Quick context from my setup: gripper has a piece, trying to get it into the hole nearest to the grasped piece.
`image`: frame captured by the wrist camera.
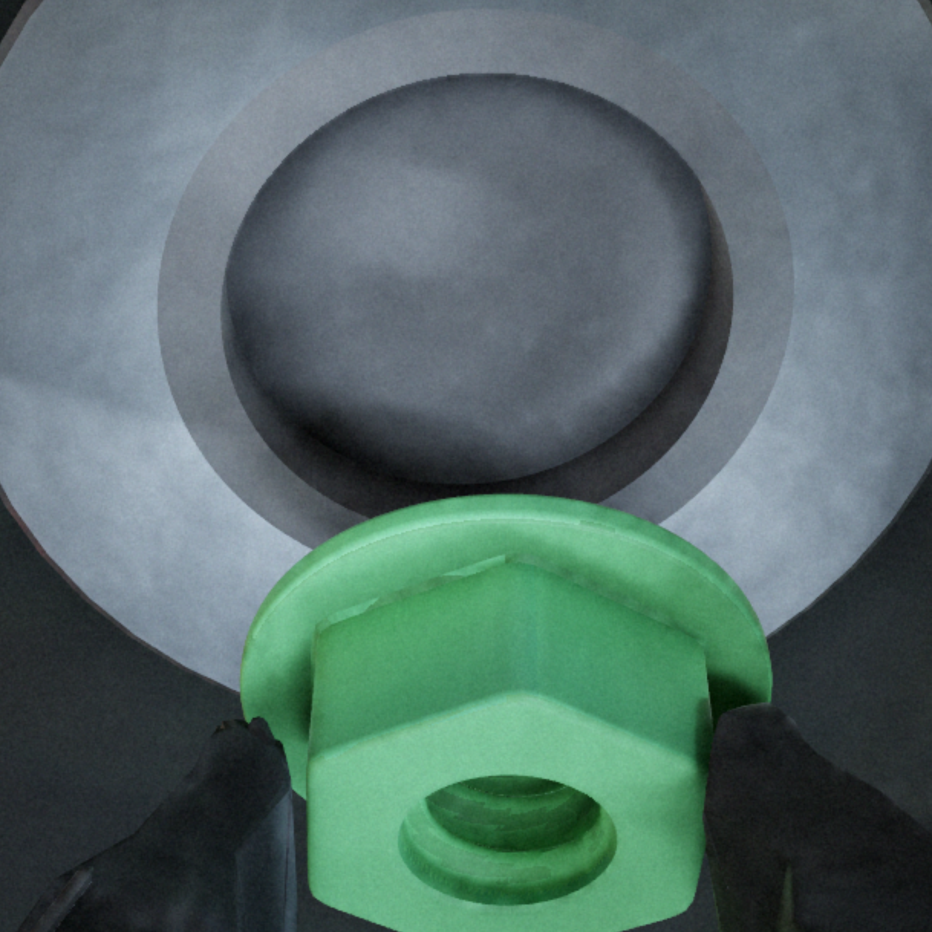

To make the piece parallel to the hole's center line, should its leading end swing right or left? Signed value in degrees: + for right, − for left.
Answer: -7
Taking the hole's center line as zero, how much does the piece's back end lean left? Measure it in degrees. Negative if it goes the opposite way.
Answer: 7
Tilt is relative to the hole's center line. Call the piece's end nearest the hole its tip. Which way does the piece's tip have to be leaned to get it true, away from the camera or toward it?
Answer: Away
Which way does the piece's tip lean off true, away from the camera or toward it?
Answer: Toward
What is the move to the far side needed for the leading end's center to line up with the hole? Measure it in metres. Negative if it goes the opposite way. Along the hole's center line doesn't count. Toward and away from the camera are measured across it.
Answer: -0.0150
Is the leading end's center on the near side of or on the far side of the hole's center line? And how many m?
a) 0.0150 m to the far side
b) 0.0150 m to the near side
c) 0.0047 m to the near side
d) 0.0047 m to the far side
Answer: a
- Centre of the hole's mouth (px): x=479, y=318
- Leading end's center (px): x=504, y=676
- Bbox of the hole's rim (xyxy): [221, 73, 733, 535]
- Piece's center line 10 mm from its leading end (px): x=506, y=807
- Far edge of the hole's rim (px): x=516, y=531
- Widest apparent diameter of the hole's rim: 514 px
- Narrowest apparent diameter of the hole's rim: 458 px
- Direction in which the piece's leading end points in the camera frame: [0.01, -0.60, 0.80]
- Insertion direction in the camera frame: [-0.08, -0.41, 0.91]
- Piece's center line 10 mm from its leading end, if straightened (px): x=521, y=782
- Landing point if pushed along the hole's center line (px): x=476, y=494
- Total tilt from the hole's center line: 13°
